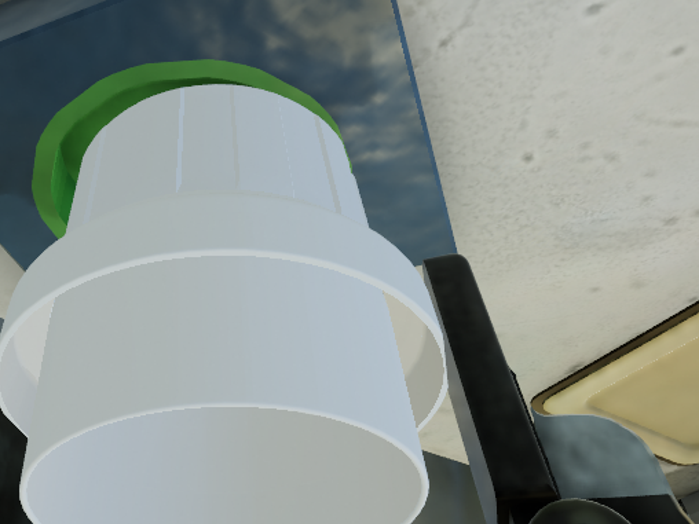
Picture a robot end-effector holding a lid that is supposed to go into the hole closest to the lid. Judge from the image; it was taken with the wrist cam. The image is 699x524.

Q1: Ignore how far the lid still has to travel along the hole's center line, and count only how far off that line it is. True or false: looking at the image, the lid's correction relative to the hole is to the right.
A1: False
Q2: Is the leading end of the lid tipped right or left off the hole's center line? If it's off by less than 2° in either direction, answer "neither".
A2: neither
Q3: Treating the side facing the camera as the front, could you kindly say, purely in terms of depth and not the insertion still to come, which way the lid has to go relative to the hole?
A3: Toward the back
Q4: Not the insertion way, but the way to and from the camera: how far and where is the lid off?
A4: 3.1 mm too close to the camera
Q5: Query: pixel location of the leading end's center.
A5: (215, 191)
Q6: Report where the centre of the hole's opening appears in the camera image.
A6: (192, 193)
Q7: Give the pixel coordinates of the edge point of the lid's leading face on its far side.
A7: (216, 278)
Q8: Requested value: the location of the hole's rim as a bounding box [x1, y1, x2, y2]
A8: [50, 77, 332, 281]
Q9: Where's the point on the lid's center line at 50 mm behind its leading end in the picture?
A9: (221, 410)
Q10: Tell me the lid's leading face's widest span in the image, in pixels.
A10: 272 px
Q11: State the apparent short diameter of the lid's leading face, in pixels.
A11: 195 px
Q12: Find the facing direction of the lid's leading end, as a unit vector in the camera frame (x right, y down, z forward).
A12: [-0.01, -0.66, 0.75]
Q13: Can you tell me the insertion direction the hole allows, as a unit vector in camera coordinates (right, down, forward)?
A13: [-0.02, -0.66, 0.75]
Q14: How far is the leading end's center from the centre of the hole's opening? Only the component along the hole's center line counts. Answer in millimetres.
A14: 3.1 mm
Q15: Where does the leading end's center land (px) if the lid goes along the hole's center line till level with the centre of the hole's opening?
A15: (214, 181)
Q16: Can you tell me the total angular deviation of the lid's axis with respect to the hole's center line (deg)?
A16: 1°
